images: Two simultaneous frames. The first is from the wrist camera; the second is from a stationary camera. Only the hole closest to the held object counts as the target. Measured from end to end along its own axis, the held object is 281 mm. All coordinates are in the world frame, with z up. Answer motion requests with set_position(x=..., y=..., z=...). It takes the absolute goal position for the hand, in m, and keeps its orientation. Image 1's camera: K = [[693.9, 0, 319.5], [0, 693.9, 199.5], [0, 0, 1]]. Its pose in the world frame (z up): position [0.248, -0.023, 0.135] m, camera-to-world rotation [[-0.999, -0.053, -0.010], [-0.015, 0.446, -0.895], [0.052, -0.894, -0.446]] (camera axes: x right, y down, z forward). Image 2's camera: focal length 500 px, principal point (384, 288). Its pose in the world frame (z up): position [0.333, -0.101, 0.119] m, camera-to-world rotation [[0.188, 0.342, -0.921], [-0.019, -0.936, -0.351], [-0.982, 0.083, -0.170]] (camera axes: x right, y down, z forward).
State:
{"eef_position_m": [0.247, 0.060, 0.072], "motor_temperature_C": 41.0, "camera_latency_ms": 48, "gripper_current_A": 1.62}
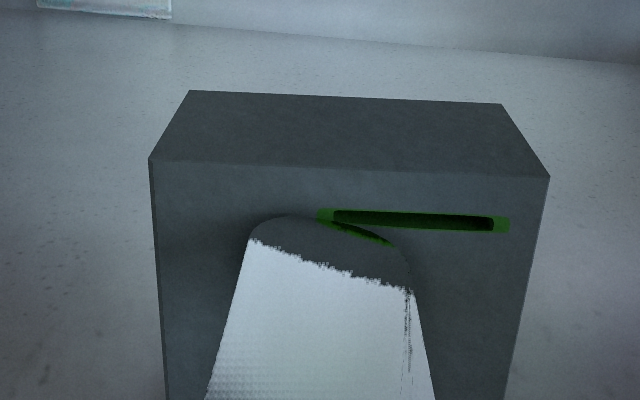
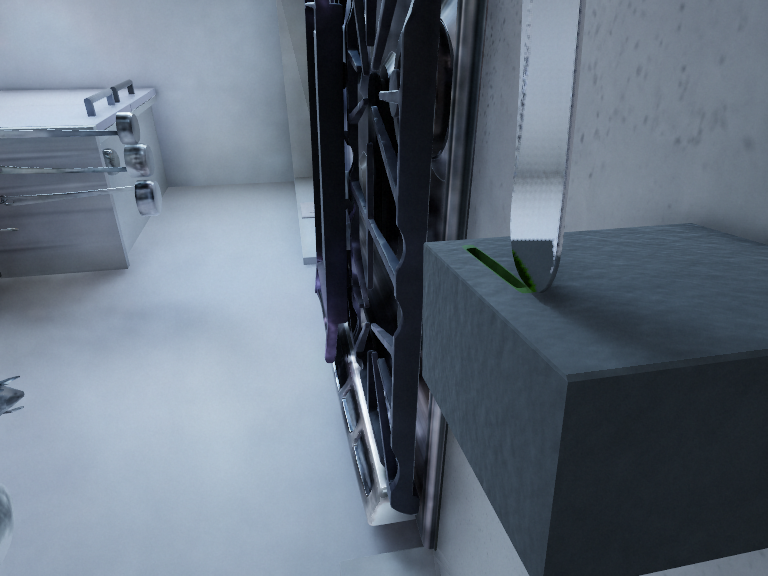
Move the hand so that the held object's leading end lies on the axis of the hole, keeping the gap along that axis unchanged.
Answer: set_position(x=0.232, y=0.060, z=0.073)
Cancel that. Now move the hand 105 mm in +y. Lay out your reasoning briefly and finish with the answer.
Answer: Now at [0.247, 0.060, 0.072]
Move by [0.000, 0.105, 0.000]
x: 0.247 + 0.000 = 0.247
y: 0.060 + 0.105 = 0.165
z: 0.072 + 0.000 = 0.072
Answer: set_position(x=0.247, y=0.165, z=0.072)
